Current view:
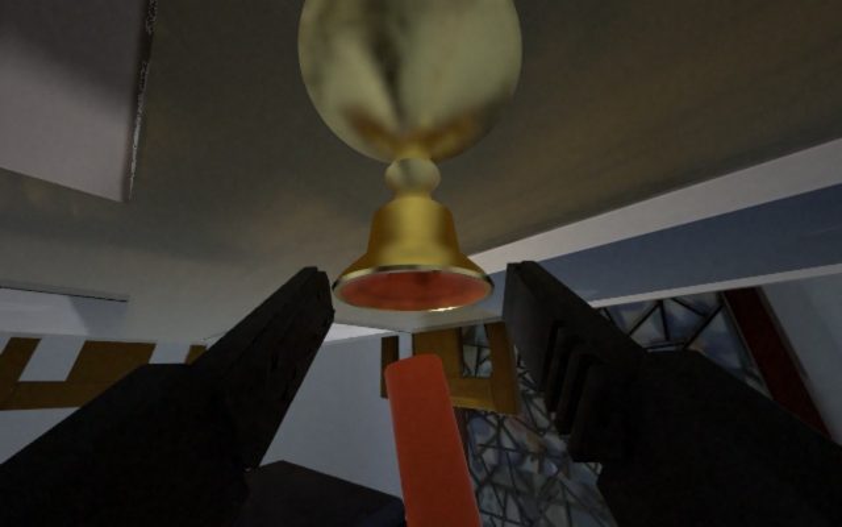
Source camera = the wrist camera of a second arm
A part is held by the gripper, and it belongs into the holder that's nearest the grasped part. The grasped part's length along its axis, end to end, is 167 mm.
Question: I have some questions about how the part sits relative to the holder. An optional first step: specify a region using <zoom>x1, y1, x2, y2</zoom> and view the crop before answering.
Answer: <zoom>210, 110, 600, 500</zoom>
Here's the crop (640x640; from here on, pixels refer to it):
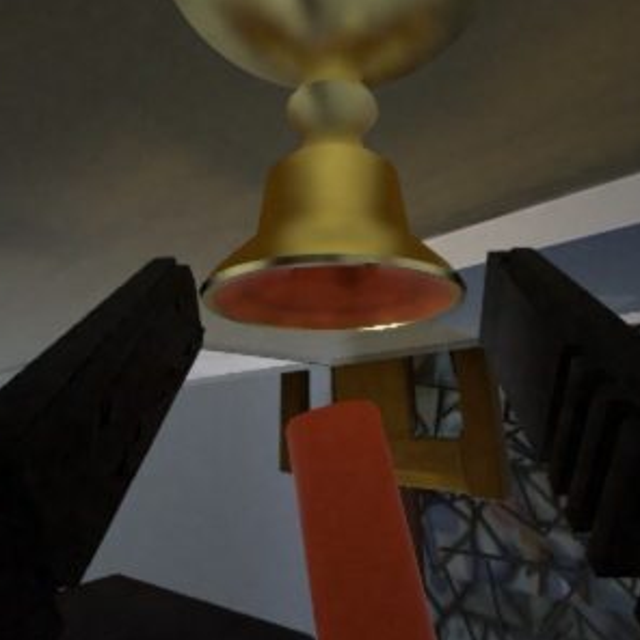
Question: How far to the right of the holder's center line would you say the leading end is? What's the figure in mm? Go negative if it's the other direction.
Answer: -0.5
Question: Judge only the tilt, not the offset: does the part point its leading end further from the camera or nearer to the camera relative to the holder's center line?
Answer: further
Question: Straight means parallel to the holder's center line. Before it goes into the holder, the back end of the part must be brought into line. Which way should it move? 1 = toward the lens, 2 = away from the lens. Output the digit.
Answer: 2
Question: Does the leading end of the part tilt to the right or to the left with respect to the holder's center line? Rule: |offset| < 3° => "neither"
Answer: left
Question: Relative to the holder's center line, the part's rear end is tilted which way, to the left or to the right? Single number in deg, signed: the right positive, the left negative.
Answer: +11
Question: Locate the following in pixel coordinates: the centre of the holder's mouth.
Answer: (334, 306)
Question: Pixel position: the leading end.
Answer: (331, 412)
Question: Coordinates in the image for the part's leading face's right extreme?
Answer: (376, 402)
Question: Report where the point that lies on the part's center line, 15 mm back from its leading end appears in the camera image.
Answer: (359, 555)
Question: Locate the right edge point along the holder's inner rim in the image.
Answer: (446, 305)
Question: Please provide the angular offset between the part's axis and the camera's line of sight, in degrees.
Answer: 81
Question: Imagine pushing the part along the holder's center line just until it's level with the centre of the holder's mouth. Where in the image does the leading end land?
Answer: (330, 306)
